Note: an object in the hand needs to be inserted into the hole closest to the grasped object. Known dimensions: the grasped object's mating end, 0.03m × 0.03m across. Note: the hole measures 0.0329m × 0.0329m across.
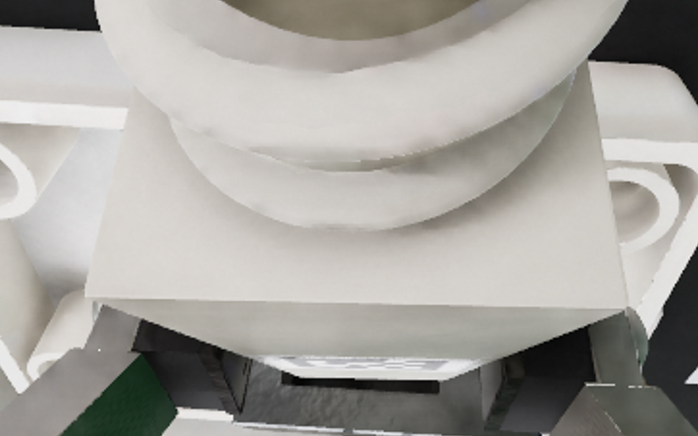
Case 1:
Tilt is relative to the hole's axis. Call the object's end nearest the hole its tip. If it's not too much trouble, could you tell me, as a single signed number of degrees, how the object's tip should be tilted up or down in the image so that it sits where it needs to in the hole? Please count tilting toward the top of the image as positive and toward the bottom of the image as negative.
-3.6°
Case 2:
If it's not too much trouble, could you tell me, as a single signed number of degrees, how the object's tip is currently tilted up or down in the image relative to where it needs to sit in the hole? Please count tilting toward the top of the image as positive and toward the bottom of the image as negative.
+3.6°
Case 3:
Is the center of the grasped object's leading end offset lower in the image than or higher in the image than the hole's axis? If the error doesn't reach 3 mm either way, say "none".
none
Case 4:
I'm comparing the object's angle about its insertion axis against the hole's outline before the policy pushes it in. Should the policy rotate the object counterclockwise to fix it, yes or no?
No.
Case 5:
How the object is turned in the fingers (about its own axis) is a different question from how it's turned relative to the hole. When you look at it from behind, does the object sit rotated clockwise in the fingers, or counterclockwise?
counterclockwise
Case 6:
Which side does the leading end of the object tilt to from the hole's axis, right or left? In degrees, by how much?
Right, 0.6 deg
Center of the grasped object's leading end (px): x=374, y=301
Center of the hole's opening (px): x=364, y=306
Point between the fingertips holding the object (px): x=373, y=256
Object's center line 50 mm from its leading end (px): x=371, y=245
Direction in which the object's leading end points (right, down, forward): [0.01, 0.47, 0.88]
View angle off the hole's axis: 11.6 deg
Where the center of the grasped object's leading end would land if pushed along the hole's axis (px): x=373, y=305
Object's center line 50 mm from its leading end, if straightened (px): x=375, y=223
